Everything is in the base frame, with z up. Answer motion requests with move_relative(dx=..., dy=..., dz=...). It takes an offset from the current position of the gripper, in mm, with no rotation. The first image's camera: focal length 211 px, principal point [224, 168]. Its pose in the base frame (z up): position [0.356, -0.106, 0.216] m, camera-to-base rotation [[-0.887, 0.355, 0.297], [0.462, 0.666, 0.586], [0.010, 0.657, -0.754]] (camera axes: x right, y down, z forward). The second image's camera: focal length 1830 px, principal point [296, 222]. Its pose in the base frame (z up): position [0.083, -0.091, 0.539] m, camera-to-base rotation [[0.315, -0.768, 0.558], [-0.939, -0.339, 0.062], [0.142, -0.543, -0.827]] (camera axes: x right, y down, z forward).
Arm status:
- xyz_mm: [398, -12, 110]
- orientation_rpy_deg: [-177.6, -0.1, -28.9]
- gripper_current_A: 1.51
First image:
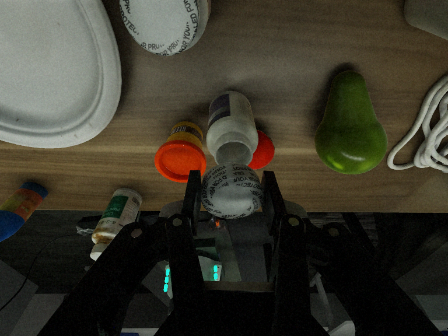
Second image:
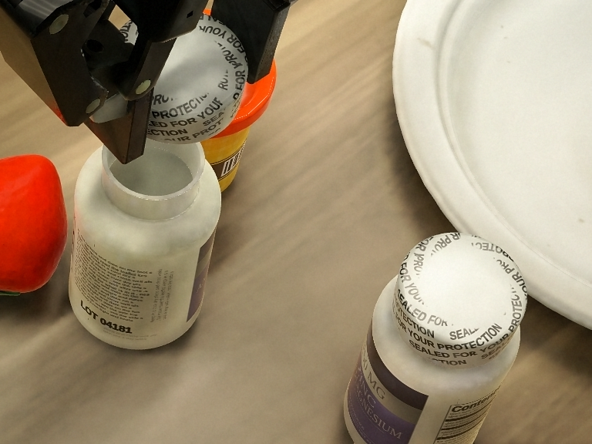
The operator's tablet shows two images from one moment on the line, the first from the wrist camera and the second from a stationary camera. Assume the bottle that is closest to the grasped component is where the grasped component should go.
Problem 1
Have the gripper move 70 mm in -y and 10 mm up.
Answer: move_relative(dx=0, dy=-70, dz=10)
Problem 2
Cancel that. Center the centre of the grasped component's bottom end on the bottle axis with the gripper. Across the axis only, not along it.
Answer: move_relative(dx=-2, dy=3, dz=0)
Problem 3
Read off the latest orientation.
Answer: [-177.6, -0.1, -28.9]
